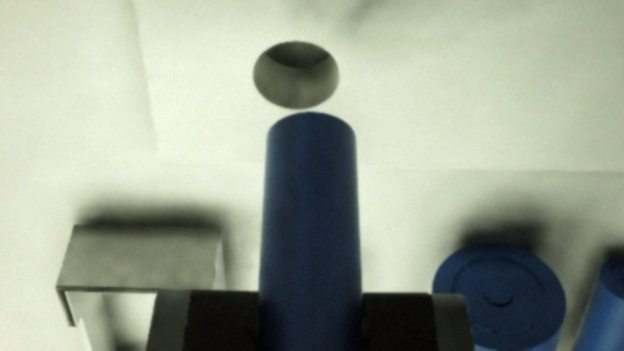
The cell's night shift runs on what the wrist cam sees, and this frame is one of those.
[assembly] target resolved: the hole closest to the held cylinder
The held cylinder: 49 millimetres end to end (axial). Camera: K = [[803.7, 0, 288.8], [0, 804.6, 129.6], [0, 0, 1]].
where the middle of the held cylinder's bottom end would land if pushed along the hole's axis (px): (312, 68)
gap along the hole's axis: 20 mm
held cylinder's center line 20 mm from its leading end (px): (310, 234)
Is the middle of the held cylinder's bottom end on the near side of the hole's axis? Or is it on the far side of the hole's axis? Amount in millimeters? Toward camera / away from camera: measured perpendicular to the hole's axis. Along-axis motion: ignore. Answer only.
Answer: 2 mm to the near side
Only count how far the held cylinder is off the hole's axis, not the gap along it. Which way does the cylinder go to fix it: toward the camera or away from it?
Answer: Away from the camera, 2 mm.
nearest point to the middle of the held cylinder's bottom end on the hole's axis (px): (293, 147)
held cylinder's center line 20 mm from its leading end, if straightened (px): (309, 225)
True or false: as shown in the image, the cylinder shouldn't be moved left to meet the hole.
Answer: False
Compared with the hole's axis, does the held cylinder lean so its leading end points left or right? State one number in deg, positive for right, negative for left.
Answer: -1
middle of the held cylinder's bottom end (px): (311, 139)
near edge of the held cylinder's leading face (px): (312, 109)
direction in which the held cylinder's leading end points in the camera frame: [0.02, -0.76, 0.64]
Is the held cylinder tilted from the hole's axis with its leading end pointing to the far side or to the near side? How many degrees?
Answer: 7° to the near side
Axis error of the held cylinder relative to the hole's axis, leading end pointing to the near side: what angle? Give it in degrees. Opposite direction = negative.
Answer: +7
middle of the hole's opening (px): (296, 76)
